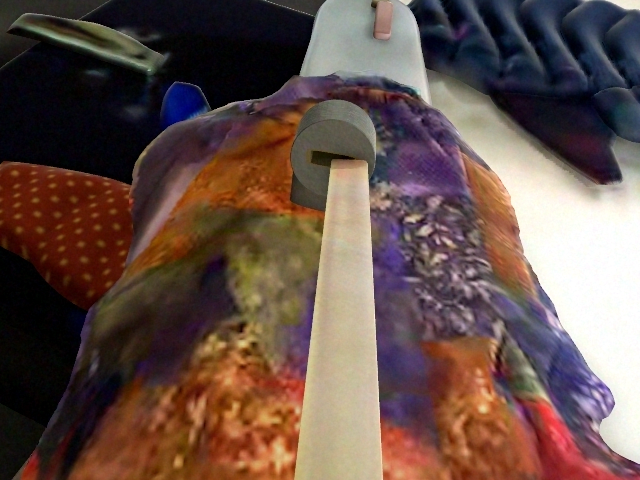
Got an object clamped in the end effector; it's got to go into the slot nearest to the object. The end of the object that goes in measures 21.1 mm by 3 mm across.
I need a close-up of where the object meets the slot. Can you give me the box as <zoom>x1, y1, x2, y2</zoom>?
<zoom>310, 120, 450, 260</zoom>
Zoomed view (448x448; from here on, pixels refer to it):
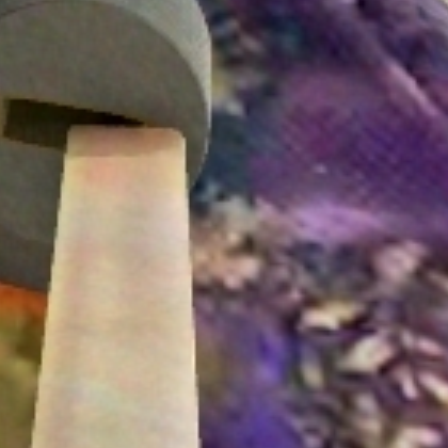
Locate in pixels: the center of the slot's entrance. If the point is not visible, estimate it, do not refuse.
(72, 129)
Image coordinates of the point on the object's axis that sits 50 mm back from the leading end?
(123, 239)
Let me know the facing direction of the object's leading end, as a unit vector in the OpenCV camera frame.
[0.06, -0.46, 0.88]
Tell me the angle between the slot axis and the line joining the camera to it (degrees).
26°
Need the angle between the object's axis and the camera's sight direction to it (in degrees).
20°
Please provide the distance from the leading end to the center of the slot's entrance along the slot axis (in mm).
1 mm
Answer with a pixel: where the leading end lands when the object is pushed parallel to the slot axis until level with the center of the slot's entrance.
(127, 129)
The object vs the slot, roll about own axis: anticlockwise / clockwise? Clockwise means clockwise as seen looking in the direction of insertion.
anticlockwise
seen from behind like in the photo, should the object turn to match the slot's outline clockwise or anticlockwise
clockwise
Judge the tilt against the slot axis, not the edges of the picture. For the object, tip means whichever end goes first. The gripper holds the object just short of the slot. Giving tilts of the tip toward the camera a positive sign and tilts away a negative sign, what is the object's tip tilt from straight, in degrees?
-6°
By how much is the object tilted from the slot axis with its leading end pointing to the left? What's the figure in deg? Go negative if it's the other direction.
+1
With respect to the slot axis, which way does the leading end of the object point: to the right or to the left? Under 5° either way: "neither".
neither
